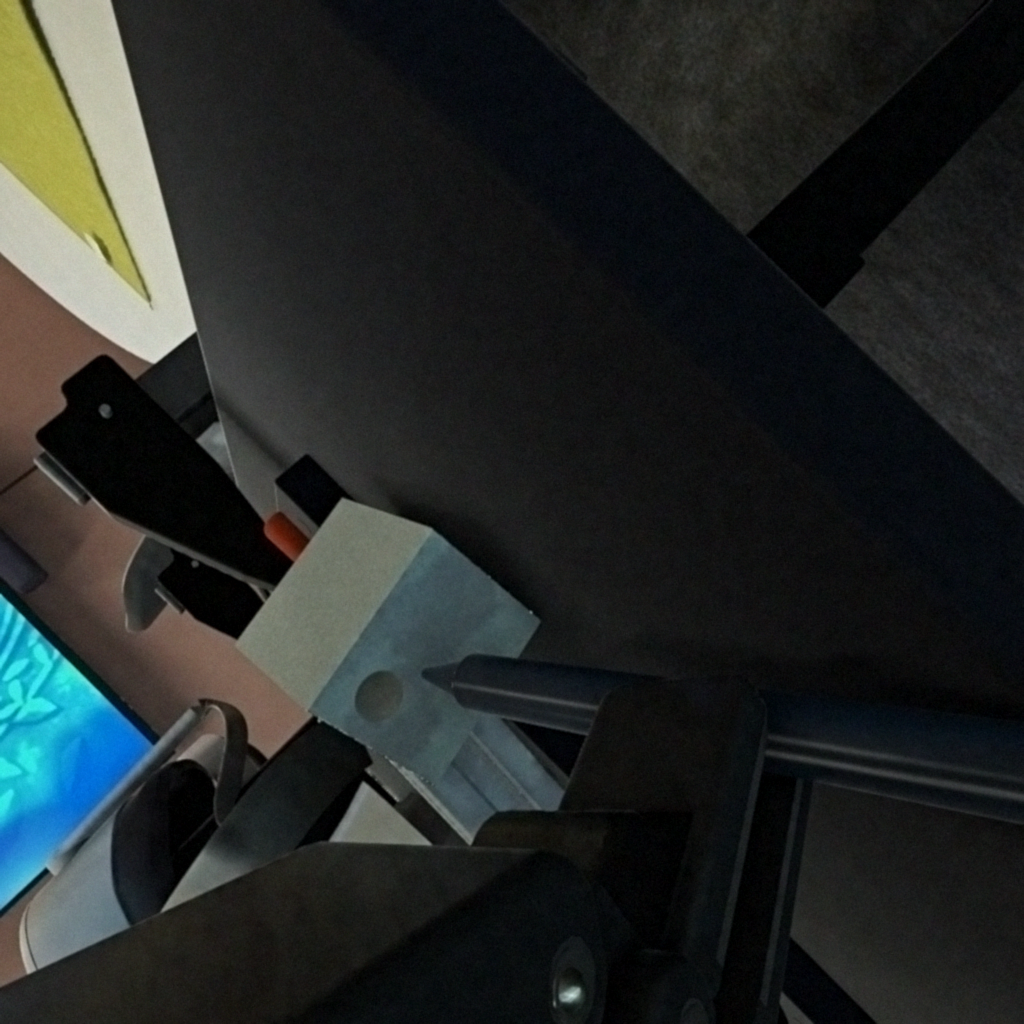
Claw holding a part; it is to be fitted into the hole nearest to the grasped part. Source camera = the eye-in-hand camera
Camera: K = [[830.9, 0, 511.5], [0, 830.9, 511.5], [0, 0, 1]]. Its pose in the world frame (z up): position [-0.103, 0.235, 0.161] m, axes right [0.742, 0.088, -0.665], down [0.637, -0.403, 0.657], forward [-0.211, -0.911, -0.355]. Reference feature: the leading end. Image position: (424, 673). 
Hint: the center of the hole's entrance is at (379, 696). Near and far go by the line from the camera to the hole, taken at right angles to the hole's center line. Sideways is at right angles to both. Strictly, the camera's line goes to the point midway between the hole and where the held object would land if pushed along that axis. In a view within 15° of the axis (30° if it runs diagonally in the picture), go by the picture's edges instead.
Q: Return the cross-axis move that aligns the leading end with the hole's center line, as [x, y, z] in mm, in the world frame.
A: [4.4, -4.3, 7.2]

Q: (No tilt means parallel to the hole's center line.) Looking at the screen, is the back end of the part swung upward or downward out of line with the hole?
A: upward

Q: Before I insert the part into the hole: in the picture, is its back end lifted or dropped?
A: Lifted

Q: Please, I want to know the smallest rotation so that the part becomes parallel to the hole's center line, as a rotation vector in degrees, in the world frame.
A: [9, -9, -3]

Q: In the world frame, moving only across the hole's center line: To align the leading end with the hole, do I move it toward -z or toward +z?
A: +z

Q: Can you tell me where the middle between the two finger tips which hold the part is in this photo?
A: (704, 723)

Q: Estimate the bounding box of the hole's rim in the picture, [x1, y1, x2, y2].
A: [354, 670, 403, 722]

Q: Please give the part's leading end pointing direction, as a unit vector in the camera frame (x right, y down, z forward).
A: [-0.69, 0.04, 0.73]

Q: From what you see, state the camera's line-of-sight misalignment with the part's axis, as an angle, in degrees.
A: 38°

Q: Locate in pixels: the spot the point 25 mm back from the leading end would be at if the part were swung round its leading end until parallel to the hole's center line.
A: (499, 720)

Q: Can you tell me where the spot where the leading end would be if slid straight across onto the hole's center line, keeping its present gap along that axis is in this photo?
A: (414, 722)

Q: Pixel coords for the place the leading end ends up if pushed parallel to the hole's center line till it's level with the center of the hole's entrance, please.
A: (388, 651)

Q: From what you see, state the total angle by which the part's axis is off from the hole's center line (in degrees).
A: 13°
